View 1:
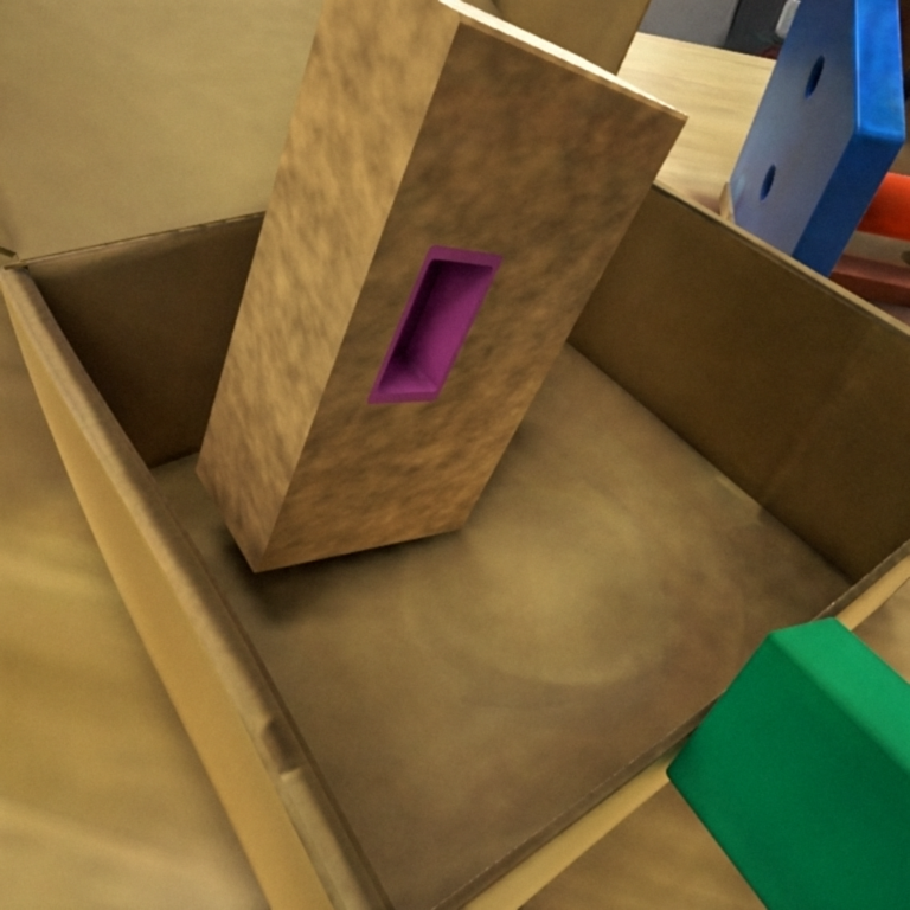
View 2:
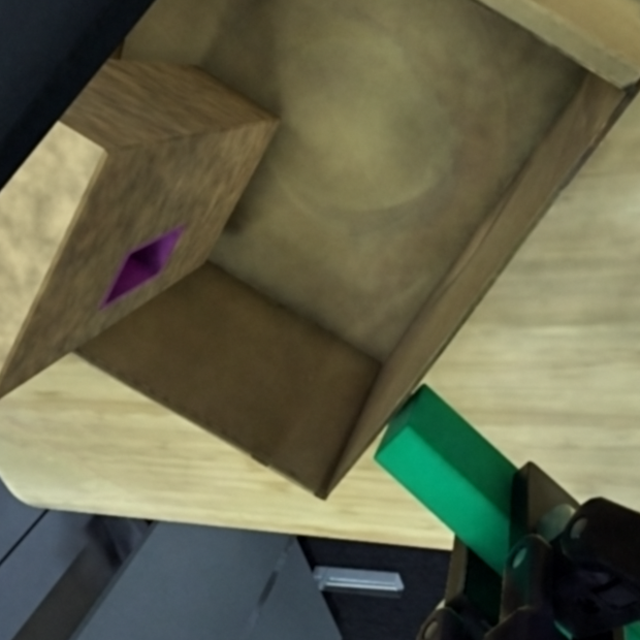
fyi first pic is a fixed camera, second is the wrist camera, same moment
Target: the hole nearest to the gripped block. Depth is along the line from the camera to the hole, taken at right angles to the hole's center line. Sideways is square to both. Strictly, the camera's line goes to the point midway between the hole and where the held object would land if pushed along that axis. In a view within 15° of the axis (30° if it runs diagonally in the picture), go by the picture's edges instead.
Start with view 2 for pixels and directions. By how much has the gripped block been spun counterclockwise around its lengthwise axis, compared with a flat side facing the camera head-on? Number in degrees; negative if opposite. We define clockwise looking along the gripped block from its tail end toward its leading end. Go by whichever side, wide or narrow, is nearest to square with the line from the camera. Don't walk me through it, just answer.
28
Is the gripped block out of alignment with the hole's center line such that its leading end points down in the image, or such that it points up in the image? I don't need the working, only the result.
Up
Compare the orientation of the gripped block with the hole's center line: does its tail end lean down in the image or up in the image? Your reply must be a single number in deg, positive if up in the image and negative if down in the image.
-11
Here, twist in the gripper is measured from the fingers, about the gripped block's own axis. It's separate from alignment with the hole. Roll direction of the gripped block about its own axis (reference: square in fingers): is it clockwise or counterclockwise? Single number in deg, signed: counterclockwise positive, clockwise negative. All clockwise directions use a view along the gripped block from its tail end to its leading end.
0
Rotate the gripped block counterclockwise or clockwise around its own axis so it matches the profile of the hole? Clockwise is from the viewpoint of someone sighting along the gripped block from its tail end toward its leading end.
Clockwise
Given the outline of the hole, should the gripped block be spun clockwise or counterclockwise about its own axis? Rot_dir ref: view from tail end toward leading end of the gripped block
Clockwise
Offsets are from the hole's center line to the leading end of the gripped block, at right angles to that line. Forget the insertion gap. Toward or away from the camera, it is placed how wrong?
Too far away from the camera
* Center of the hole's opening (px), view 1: (433, 331)
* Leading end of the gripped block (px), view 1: (745, 695)
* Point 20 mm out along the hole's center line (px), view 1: (495, 392)
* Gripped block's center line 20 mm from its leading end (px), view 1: (870, 832)
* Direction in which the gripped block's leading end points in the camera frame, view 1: [-0.46, -0.58, 0.67]
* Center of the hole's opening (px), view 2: (145, 264)
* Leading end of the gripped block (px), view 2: (399, 417)
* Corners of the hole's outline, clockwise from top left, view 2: (130, 254), (180, 228), (158, 272), (104, 304)
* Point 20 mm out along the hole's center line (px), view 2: (208, 302)
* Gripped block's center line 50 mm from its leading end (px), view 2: (527, 535)
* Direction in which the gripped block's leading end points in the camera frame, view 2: [-0.74, -0.68, -0.01]
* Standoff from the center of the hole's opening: 83 mm
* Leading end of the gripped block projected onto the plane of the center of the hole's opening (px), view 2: (149, 266)
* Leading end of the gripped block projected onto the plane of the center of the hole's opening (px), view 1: (416, 349)
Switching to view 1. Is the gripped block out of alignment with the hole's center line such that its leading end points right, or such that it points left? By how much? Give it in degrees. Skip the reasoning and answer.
Right, 1 deg
